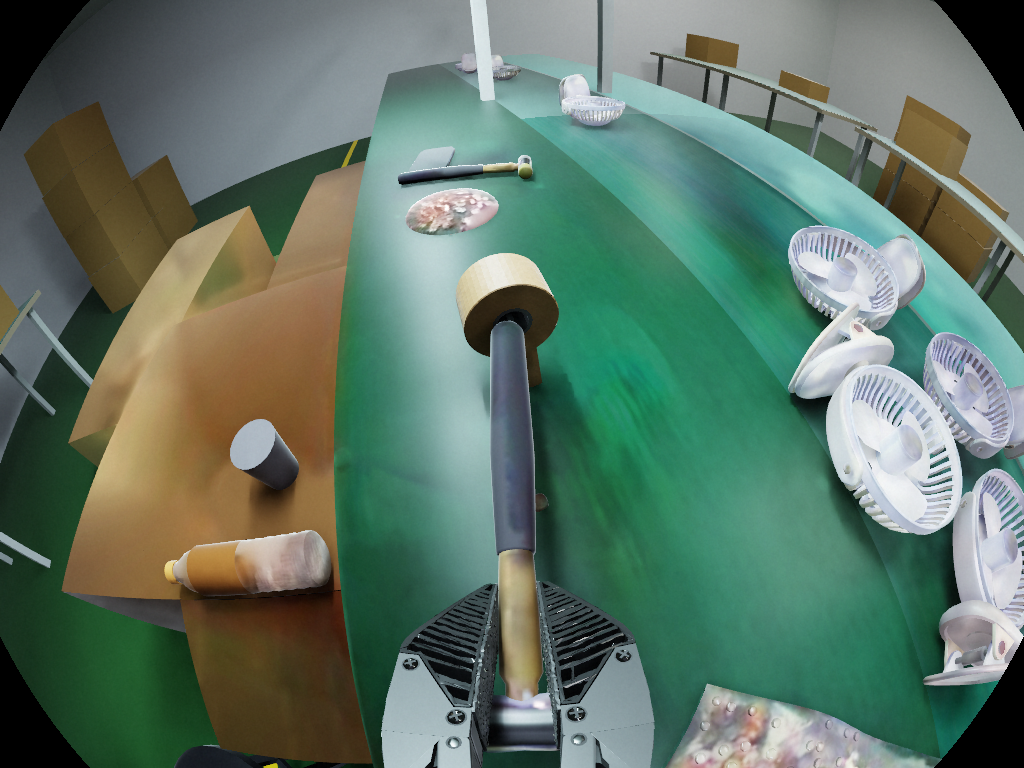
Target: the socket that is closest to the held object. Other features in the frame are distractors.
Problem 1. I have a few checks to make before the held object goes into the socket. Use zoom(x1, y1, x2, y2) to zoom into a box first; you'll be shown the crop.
zoom(430, 290, 570, 430)
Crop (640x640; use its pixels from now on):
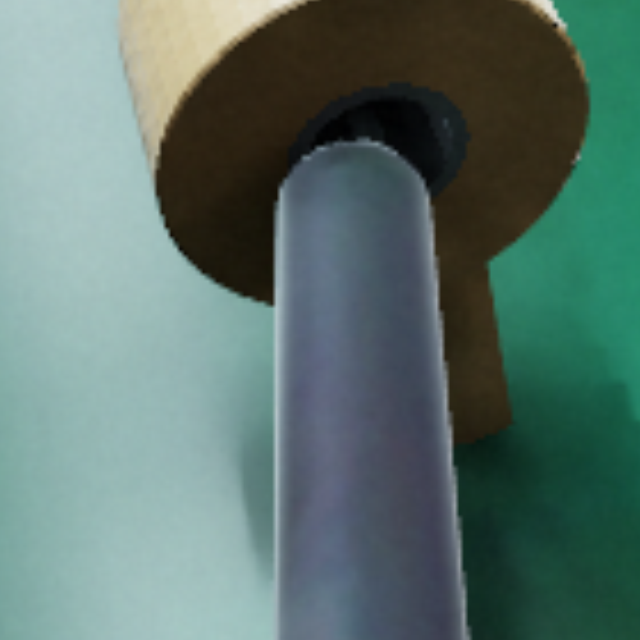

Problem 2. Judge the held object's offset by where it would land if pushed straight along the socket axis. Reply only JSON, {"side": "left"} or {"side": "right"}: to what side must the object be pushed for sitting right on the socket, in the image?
{"side": "right"}

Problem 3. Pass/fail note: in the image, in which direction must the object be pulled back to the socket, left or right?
Right

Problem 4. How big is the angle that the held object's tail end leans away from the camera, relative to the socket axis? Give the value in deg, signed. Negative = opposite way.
-9

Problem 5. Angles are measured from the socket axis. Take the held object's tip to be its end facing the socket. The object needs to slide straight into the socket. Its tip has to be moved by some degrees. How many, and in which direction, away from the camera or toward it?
9 degrees, toward the camera.

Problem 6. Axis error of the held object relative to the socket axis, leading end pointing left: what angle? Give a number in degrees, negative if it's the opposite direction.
-11

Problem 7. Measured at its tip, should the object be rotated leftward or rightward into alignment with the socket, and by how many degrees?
Leftward, 11°
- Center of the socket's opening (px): [378, 156]
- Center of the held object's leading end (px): [352, 188]
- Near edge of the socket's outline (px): [358, 103]
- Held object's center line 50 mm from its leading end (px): [362, 442]
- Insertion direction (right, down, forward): [-0.25, -0.75, 0.61]
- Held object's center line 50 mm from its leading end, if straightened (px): [450, 457]
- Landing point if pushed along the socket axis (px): [343, 164]
